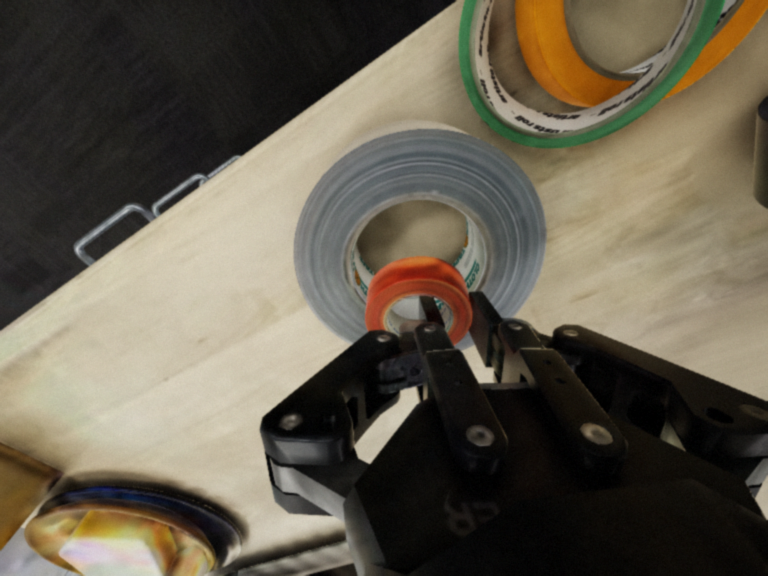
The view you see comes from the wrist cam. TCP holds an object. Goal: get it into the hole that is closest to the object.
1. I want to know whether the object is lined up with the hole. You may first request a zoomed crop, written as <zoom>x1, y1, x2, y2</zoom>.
<zoom>310, 160, 550, 400</zoom>
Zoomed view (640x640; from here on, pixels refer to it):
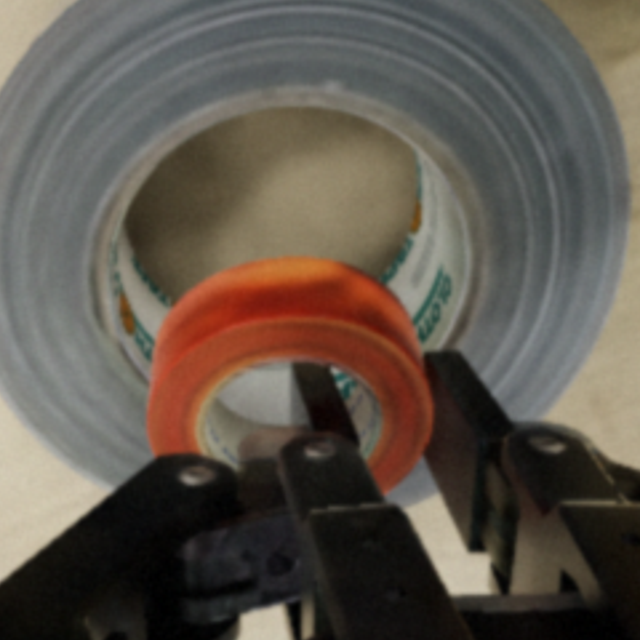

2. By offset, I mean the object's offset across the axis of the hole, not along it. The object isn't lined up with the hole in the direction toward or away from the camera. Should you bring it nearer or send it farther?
Nearer

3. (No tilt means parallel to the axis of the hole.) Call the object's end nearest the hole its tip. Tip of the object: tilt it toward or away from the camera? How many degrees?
Away, 5°
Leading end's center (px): (284, 366)
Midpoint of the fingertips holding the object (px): (377, 399)
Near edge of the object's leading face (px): (263, 255)
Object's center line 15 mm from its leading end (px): (290, 415)
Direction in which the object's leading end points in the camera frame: [0.00, -0.61, 0.79]
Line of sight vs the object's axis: 39°
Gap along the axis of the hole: 12 mm
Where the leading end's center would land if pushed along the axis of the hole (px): (279, 335)
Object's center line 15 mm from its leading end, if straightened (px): (291, 409)
